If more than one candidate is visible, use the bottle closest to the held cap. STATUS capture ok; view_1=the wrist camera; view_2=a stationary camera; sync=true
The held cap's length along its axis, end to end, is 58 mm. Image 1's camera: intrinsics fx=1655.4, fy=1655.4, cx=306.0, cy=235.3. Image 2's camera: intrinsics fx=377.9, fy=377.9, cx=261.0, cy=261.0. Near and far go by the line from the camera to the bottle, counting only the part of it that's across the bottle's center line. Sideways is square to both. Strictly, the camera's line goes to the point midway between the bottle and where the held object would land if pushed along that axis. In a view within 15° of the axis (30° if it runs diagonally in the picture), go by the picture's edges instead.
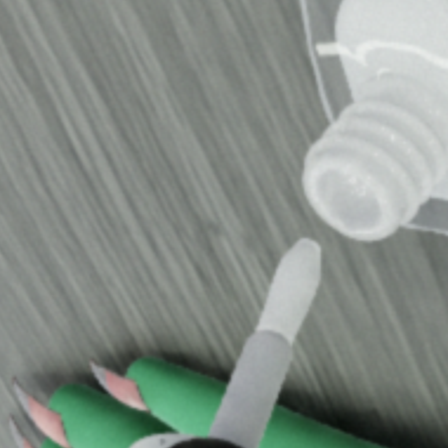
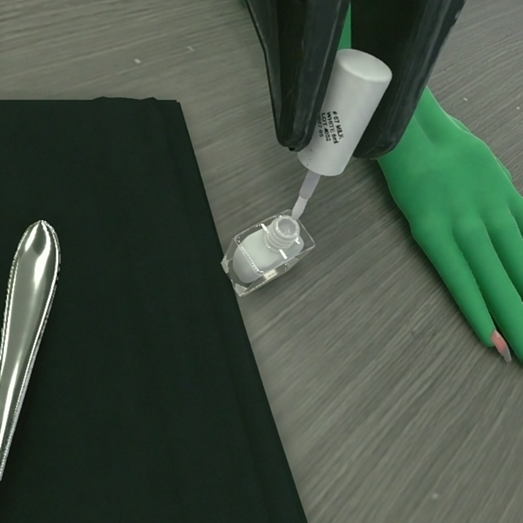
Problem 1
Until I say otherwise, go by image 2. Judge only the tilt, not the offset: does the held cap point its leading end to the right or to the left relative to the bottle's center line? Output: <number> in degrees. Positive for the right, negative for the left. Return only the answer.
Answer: +10
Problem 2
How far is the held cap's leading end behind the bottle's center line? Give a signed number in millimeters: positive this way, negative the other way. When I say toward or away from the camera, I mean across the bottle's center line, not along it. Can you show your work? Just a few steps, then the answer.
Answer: Image 2: leading end at (294, 218), bottle at (287, 226)
Image 1: leading end at (309, 246), bottle at (346, 201)
Let g be the gap along the axis, d the offset away from image 2's camera, and s the offset to the right in image 2
s ≈ 0.1 mm
In image 2 it looks 3.9 mm out along the axis: 0.57 g + 0.82 d = 3.9
In image 1 it looks 5.4 mm out along the axis: 0.81 g + 0.25 d + 0.53 s = 5.4
Solving: g = 6.5 mm, d = 0.2 mm
=> +0.2
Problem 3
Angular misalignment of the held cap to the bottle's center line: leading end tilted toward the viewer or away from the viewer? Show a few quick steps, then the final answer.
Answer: If it were straight, the held cap would be seen about 36° from end-on
It's seen about 48° from end-on
Its tail end leans 48 - 36 = 12° away from the viewer, so its leading end points toward the viewer
=> toward
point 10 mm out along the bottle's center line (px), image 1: (289, 269)
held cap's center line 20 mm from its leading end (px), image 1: (241, 420)
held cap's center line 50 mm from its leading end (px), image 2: (351, 90)
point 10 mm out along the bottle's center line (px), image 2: (297, 214)
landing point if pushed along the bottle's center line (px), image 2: (287, 226)
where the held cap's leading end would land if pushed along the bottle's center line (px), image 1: (346, 202)
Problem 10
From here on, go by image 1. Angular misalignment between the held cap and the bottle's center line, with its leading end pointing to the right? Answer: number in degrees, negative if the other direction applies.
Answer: -15
